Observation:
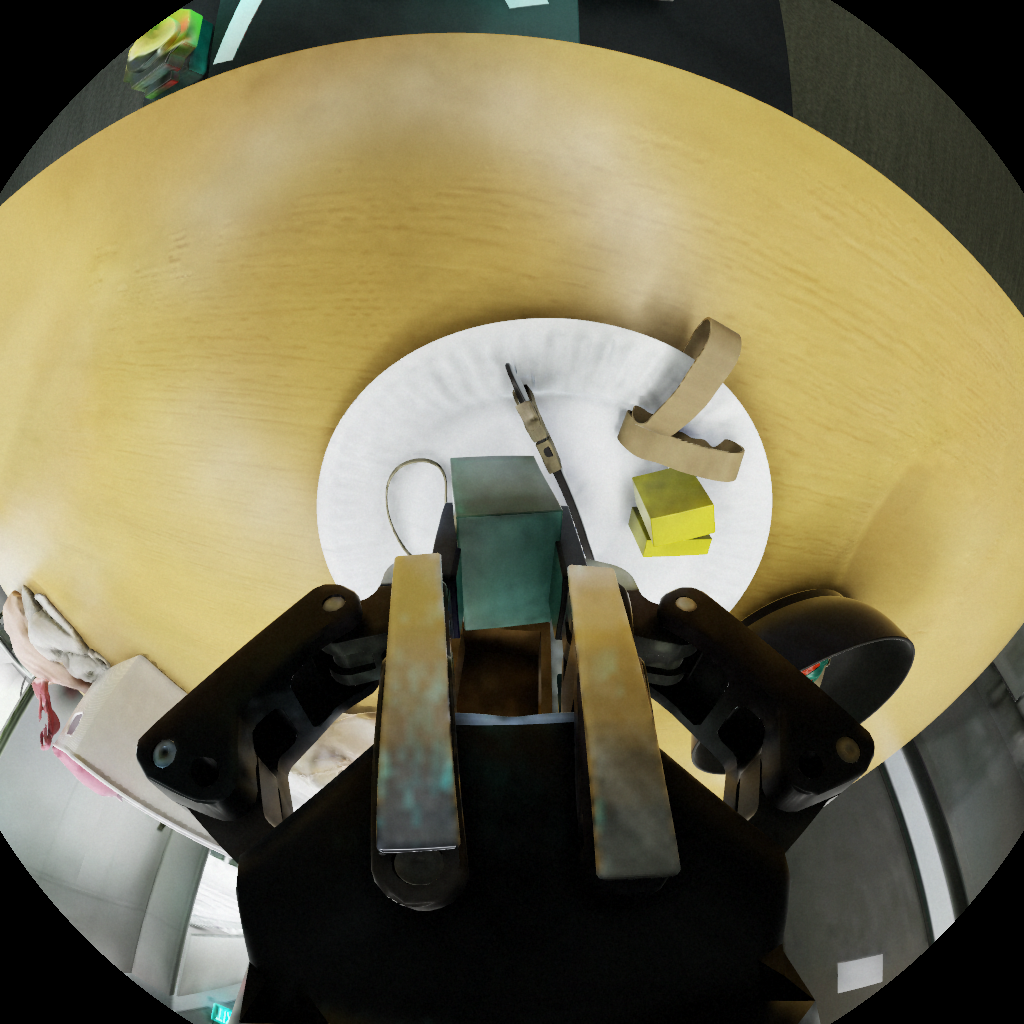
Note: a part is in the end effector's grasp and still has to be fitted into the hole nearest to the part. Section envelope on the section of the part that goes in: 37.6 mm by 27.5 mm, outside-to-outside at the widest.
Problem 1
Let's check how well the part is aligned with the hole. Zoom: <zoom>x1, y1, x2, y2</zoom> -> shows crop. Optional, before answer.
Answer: <zoom>370, 390, 790, 810</zoom>
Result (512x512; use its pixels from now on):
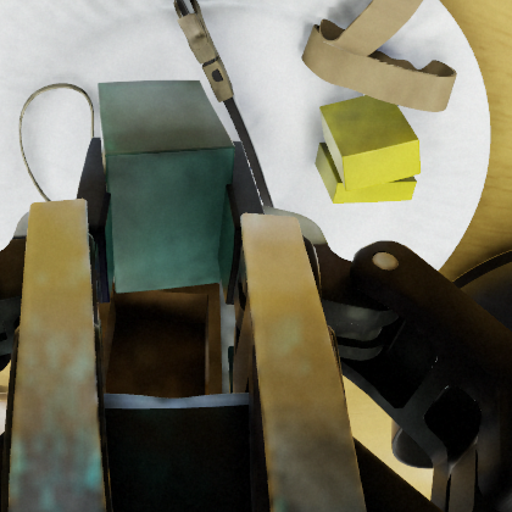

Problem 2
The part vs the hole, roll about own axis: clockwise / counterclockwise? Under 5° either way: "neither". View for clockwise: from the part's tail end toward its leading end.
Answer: Counterclockwise

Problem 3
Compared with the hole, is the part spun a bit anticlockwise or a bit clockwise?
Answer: anticlockwise
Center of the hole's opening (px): (155, 345)

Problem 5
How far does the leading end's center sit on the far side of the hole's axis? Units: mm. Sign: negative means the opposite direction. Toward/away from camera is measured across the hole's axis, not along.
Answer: 22

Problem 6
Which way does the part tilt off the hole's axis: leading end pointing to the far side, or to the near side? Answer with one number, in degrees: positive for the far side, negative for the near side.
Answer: -4

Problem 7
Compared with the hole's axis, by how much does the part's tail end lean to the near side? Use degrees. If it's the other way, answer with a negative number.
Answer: -4
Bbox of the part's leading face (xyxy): [105, 200, 222, 296]
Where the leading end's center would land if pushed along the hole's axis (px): (158, 282)
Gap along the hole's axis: 16 mm

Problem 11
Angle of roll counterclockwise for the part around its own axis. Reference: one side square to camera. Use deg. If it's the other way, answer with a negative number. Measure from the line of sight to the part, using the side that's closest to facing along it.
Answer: 8

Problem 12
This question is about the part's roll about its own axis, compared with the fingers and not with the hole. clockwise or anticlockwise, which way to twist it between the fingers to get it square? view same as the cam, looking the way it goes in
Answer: clockwise

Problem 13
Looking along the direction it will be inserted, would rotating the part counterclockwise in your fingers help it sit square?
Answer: No
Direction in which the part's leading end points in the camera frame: [-0.02, 0.87, 0.49]
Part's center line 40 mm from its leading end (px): (159, 110)
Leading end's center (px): (158, 243)
